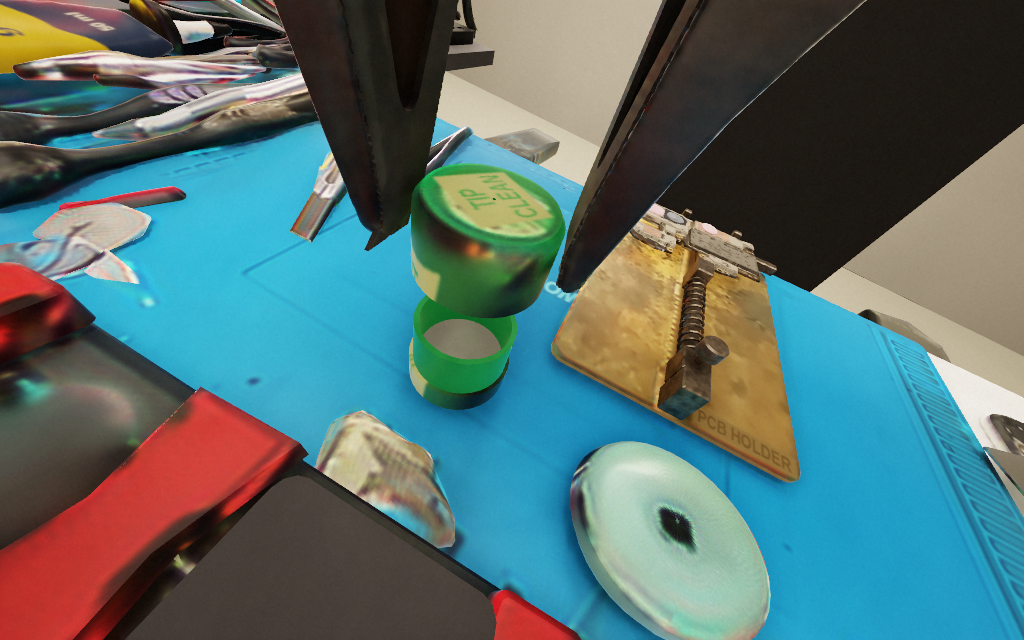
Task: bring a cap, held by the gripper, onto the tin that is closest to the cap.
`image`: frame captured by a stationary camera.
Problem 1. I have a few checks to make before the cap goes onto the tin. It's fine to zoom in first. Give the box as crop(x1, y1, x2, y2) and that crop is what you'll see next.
crop(350, 140, 590, 380)
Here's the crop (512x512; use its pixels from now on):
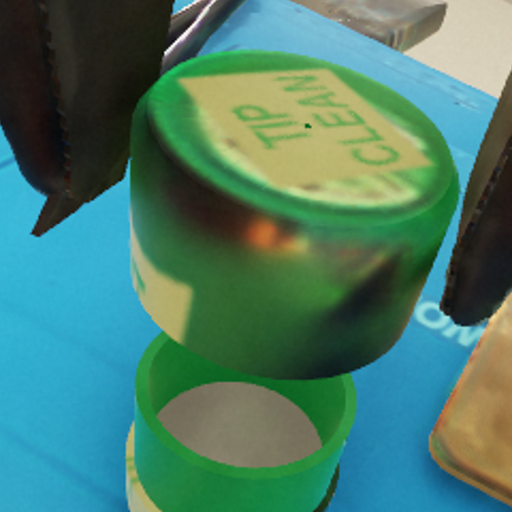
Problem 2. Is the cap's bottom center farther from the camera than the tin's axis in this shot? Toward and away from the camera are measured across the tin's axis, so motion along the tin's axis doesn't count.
yes
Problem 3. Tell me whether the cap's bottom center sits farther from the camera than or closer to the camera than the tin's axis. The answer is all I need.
farther
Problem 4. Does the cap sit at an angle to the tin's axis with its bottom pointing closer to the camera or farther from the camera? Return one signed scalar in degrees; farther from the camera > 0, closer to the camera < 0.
+1
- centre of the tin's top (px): (250, 385)
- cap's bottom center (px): (277, 271)
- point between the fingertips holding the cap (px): (272, 233)
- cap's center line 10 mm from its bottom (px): (293, 192)
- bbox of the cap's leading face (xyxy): [130, 184, 412, 380]
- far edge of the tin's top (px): (265, 310)
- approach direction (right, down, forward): [-0.23, 0.64, 0.73]
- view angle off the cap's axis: 49°
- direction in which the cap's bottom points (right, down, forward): [-0.23, 0.63, 0.75]
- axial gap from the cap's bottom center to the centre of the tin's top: 15 mm
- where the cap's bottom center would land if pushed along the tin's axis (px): (257, 366)
